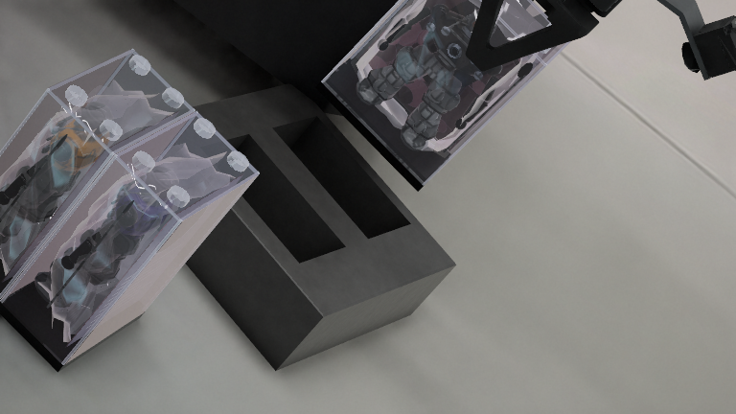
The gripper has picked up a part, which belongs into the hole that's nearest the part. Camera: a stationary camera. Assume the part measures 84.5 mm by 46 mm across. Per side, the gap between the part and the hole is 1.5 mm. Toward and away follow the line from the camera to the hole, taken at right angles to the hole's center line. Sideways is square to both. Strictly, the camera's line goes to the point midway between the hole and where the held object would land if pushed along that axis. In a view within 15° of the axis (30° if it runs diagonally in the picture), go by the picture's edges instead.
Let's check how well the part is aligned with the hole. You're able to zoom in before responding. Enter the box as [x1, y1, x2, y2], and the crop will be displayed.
[160, 0, 540, 380]
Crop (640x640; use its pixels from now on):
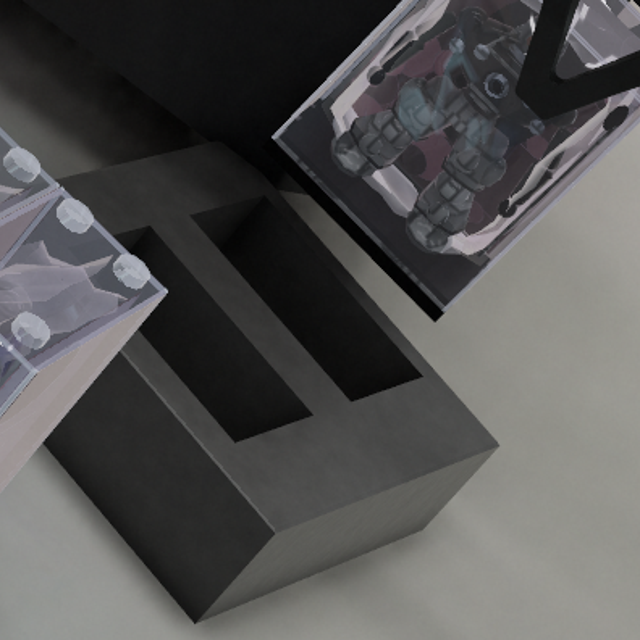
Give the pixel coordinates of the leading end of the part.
(372, 212)
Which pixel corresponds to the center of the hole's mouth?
(307, 296)
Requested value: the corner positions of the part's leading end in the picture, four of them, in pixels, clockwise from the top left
(261, 146), (312, 105), (480, 276), (434, 322)
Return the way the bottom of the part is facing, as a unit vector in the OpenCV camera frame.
[-0.61, 0.60, 0.51]
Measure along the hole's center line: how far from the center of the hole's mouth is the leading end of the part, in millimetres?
30.3 mm
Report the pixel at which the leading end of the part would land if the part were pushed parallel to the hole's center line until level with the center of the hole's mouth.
(322, 271)
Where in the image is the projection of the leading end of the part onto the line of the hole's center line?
(357, 237)
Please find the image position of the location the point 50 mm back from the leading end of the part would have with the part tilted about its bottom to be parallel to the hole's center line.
(457, 114)
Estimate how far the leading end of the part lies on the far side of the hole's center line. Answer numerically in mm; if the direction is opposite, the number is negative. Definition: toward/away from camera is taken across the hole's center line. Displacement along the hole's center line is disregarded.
+21.4
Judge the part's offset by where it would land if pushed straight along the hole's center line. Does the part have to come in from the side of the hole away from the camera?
Yes
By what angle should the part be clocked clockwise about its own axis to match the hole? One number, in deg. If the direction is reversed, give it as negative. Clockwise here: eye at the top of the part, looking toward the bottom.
+13.5
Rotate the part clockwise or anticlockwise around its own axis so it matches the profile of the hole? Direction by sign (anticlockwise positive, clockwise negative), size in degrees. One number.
-13.5
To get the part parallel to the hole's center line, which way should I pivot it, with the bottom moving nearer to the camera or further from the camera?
nearer
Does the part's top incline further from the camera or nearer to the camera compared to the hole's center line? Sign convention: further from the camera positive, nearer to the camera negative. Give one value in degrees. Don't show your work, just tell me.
-2.0
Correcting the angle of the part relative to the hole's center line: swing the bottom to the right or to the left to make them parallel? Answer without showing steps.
right
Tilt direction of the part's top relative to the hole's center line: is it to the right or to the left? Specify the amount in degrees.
right, 3.6°
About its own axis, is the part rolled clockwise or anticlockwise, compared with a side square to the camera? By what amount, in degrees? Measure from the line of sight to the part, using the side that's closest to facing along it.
clockwise, 1.6°
